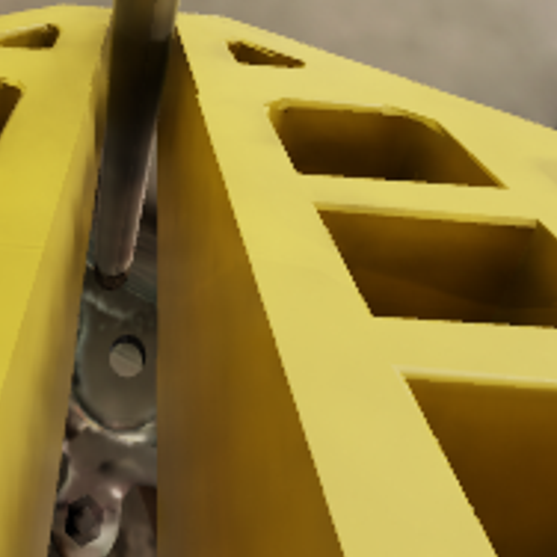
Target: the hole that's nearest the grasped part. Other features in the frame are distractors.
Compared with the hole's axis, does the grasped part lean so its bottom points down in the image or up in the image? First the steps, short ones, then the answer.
Bottom at (111,272)
50 mm back along its center line: (132,107)
If it were straight, that would be at (122,158)
The difference has a component of 52.8 px up in the image
At about 10.23 px/mm, that's 52.8 / 10.23 = 5.2 mm
Its top leans asin(5.2 / 50) = 6° that way, so its bottom points down in the image
Answer: down
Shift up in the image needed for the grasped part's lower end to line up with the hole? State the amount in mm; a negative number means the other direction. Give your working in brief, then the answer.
Bottom at (111,272), hole at (127,355)
Gap along the axis ≈ 21.9 mm
Pushed straight in, it lands at (108,300)
Its miss has a component of 55.2 px up in the image
Scale that way ≈ 6.9 px/mm
Offset = 55.2 / 6.9 = 8.0 mm
Answer: -8.0
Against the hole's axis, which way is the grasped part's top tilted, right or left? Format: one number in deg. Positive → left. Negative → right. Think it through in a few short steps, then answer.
Bottom at (111,272)
50 mm back along its center line: (132,107)
If it were straight, that would be at (122,158)
The difference has a component of 9.5 px right
At about 10.37 px/mm, that's 9.5 / 10.37 = 0.9 mm
Its top leans asin(0.9 / 50) = 1° that way, so its bottom points left
Answer: -1
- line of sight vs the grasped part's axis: 17°
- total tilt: 6°
